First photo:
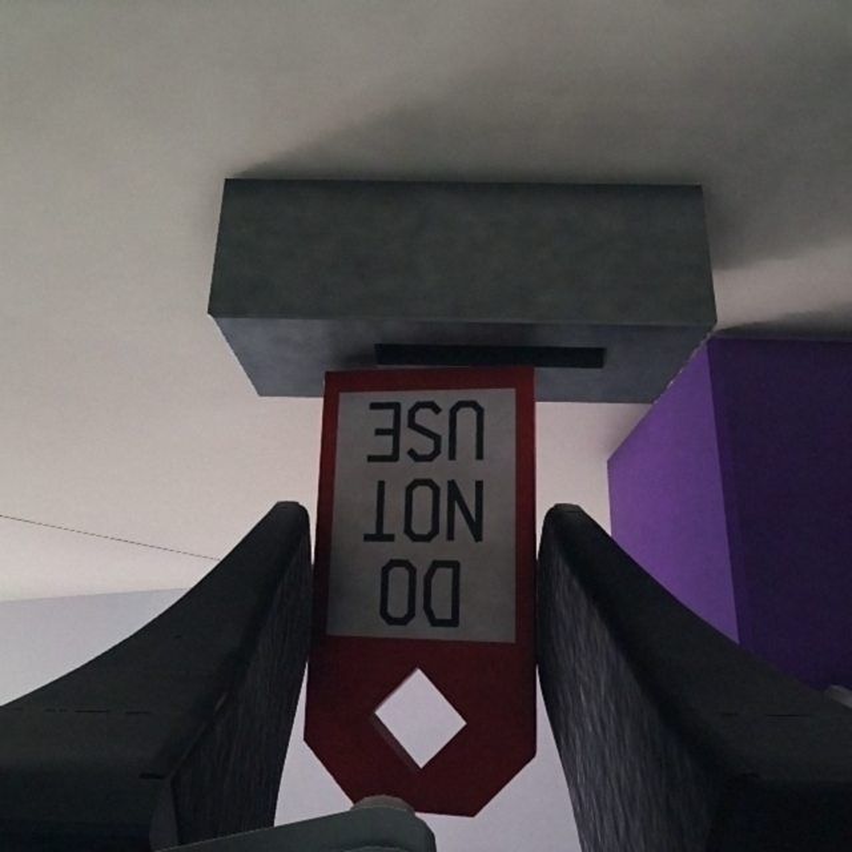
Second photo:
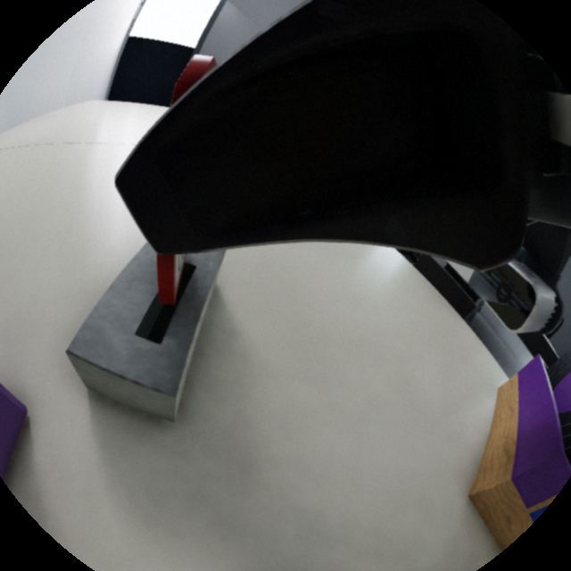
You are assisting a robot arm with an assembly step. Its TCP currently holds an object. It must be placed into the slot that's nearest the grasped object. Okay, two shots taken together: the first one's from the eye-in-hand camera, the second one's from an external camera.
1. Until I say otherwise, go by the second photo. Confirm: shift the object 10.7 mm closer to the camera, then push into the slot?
No. Swing the object's tail end 6 degrees right and 2 degrees closer to the camera, pivoting on its leading end. Twist it 11 degrees clockwise, as seen from its tail end. Then make that move, and guide it straight in.
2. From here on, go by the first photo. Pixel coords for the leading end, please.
(429, 371)
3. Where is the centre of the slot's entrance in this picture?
(491, 356)
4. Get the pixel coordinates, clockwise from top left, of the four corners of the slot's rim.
(373, 343), (614, 347), (603, 368), (377, 364)
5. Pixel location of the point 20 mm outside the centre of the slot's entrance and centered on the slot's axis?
(492, 469)
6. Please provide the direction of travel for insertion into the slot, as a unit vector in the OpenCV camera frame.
[0.02, -0.94, 0.33]
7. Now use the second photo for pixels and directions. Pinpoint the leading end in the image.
(175, 270)
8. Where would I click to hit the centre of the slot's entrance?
(169, 294)
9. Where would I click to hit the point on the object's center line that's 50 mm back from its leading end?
(191, 126)
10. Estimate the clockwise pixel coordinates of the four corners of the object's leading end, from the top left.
(178, 244), (189, 245), (174, 305), (159, 303)
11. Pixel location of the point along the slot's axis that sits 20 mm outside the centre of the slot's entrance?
(176, 246)
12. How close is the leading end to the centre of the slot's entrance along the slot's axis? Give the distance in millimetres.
2.3 mm
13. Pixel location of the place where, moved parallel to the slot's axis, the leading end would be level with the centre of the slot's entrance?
(175, 274)
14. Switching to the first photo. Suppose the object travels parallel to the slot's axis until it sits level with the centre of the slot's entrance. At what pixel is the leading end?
(429, 359)
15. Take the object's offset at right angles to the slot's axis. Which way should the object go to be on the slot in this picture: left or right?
right
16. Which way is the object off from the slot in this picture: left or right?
left
